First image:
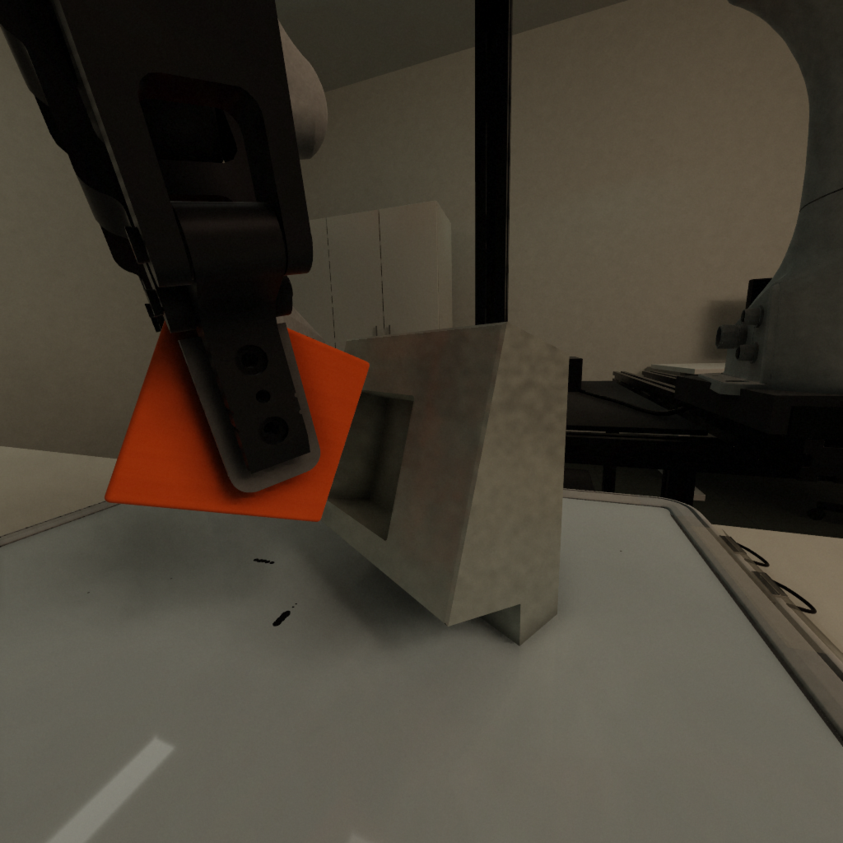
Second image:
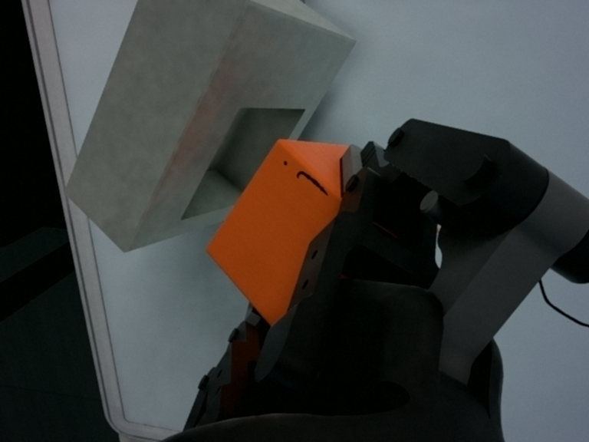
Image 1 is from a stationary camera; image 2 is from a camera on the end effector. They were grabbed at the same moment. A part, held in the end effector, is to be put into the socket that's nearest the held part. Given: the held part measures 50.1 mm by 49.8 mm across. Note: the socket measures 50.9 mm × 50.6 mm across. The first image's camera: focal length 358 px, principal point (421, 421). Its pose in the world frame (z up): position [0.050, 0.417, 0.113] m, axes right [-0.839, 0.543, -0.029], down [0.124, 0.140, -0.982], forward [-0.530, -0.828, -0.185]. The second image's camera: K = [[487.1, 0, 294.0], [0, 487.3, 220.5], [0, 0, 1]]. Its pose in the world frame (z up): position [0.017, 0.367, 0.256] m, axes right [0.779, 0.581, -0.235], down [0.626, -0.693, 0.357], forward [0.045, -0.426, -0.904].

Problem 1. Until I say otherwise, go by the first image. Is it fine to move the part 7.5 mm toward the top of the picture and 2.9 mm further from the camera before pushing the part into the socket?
Not yet. That move goes the wrong way. Swing the part's rear end 7 degrees toward the bottom of the picture, pivoting on its leading end. Roll it 2 degrees anticlockwise, as seen from its rear end. Move the part 7.5 mm toward the bottom of the picture and 2.9 mm further from the camera. Then push it straight in.
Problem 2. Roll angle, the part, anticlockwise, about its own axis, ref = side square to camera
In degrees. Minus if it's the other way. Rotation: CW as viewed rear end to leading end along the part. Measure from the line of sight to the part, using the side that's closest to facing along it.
-4
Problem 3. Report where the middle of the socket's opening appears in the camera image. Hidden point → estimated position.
(363, 454)
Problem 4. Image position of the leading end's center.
(317, 428)
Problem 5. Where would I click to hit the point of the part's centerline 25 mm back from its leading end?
(242, 409)
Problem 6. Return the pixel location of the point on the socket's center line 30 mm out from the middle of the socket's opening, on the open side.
(288, 447)
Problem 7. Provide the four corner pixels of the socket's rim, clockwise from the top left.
(346, 387), (414, 395), (386, 541), (325, 498)
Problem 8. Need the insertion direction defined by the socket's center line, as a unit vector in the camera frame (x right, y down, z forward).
[0.76, 0.14, 0.64]
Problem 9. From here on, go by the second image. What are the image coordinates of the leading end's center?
(278, 194)
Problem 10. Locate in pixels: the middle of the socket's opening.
(246, 161)
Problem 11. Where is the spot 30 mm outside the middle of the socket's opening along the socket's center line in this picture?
(301, 208)
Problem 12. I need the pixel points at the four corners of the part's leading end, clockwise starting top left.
(277, 137), (346, 144), (279, 234), (203, 250)
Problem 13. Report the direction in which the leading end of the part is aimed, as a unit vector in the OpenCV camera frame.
[-0.66, -0.67, 0.33]
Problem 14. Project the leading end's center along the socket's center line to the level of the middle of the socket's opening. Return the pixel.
(237, 159)
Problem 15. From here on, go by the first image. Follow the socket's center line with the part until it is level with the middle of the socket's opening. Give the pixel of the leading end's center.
(370, 435)
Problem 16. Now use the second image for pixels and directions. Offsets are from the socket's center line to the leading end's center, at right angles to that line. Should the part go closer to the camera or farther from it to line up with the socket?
Farther
